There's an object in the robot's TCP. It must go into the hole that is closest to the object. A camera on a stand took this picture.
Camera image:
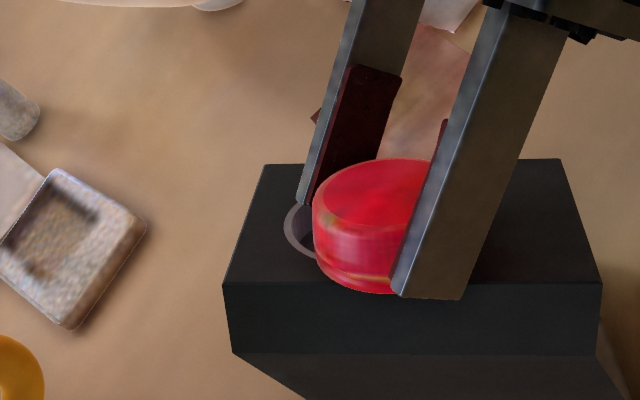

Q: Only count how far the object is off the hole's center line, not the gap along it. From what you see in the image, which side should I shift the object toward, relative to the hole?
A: The left
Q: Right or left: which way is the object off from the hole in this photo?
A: It's off to the right.
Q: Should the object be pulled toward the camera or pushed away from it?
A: pushed
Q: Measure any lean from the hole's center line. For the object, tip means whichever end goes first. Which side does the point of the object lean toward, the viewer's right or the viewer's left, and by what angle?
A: The viewer's right, 3°
